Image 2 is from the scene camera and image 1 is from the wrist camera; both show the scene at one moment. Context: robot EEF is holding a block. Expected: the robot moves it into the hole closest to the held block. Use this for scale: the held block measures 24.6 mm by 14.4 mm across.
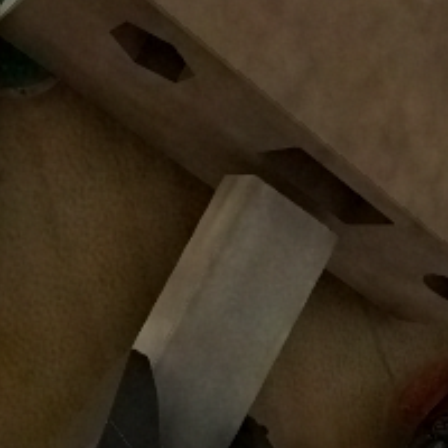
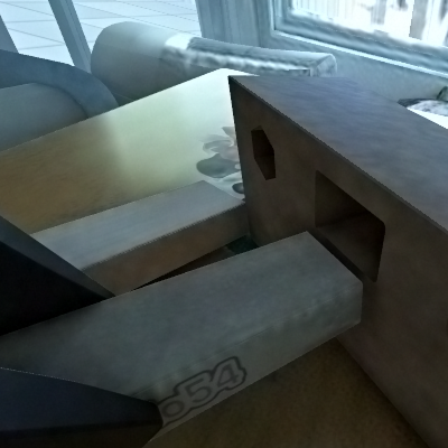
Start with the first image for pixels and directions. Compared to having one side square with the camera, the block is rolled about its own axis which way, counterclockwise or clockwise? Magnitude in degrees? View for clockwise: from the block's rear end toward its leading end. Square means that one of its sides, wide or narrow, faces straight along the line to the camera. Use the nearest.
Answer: clockwise, 26 deg
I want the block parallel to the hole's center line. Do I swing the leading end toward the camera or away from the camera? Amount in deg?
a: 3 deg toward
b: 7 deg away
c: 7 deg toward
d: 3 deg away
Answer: d
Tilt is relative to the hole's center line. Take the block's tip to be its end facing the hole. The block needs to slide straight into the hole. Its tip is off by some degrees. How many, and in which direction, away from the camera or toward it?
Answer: 3 degrees, toward the camera.
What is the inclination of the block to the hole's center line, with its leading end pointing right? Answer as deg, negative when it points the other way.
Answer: 1
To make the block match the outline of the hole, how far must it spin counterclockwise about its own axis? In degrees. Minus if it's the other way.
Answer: -1
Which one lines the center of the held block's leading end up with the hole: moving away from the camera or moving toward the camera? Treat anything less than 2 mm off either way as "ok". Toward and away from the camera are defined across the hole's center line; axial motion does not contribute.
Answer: toward
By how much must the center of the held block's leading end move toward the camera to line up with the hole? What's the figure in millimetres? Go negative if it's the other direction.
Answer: 13
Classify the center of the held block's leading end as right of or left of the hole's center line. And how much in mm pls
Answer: left, 6 mm
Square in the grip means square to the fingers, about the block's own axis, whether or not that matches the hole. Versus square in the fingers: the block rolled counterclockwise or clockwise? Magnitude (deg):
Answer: 0 deg
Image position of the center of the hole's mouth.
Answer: (324, 189)
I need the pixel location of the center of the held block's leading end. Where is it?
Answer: (282, 206)
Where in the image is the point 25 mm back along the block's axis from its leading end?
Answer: (227, 310)
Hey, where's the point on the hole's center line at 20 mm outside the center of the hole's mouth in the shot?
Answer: (279, 278)
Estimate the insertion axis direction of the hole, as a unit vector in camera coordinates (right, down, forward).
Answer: [0.45, -0.89, 0.11]
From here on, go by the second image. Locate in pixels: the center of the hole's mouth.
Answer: (345, 225)
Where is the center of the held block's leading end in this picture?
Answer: (333, 275)
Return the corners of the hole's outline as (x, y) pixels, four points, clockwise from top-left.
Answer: (315, 168), (386, 224), (376, 284), (314, 226)
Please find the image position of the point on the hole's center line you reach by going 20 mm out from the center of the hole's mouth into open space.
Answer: (262, 250)
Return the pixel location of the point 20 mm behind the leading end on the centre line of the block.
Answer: (257, 309)
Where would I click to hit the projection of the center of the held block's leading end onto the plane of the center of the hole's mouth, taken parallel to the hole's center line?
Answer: (343, 272)
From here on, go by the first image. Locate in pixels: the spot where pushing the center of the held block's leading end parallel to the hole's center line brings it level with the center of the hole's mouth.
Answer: (289, 193)
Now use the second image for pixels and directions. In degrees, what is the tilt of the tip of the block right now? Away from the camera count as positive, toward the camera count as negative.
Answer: -2°
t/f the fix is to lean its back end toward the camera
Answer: true
